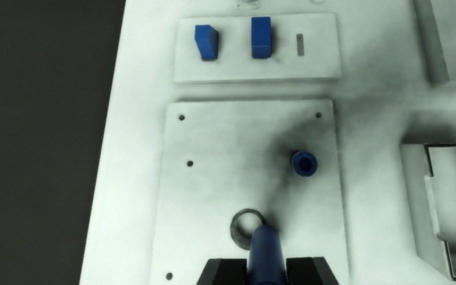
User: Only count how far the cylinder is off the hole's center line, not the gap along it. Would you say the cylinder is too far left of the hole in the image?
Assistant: No
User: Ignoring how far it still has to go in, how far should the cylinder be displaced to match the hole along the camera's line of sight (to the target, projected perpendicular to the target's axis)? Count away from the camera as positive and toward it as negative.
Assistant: -3.4 mm
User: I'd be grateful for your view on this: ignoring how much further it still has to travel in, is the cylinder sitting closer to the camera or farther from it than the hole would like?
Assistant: farther
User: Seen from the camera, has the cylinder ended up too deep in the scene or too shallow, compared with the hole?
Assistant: Too deep
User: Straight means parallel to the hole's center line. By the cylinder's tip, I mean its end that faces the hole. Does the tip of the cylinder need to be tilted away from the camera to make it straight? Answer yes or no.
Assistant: no
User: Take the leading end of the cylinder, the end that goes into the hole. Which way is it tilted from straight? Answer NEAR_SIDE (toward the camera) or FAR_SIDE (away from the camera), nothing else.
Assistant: FAR_SIDE
